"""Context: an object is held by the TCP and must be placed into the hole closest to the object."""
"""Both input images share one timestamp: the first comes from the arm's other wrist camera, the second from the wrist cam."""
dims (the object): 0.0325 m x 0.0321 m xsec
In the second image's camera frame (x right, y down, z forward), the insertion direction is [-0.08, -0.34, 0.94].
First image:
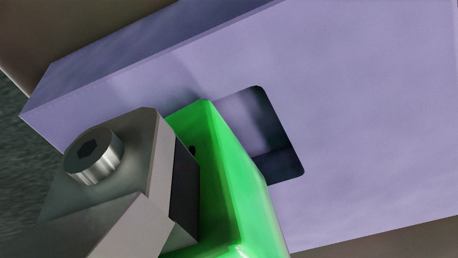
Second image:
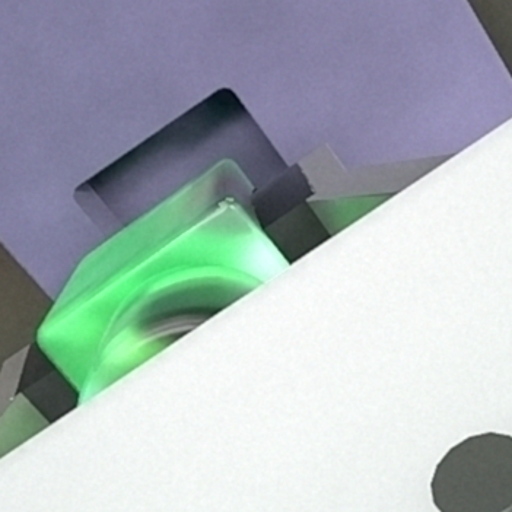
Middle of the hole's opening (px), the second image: (204,211)
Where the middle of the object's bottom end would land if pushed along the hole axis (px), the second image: (207,265)
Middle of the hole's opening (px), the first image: (223,154)
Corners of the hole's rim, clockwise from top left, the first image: (129,133), (260,82), (307,174), (197,206)
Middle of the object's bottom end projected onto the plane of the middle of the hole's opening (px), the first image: (182,151)
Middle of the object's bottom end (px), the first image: (180,170)
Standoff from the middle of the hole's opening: 6 mm

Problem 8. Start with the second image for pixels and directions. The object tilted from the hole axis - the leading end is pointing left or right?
Right

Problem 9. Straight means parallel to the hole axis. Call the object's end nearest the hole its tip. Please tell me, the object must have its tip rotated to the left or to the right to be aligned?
To the left.
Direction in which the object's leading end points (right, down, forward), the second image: [-0.02, -0.18, 0.98]
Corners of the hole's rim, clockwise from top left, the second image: (67,192), (227,80), (334,230), (183,329)
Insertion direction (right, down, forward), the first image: [-0.01, -0.69, 0.73]

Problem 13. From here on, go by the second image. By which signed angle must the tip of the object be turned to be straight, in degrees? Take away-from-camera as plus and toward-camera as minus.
-9.9°

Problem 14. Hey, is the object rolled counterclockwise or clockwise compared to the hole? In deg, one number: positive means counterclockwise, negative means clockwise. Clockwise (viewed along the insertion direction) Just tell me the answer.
1.3
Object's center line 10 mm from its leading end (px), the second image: (207,299)
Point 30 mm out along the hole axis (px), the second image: (212,293)

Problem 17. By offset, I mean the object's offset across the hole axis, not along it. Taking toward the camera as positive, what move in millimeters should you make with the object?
10 mm

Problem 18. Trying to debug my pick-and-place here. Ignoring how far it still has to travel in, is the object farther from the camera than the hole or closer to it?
Farther
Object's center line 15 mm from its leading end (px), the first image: (186,223)
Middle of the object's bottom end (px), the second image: (208,280)

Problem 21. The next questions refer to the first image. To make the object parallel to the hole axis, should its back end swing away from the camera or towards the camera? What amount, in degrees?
2.8° away
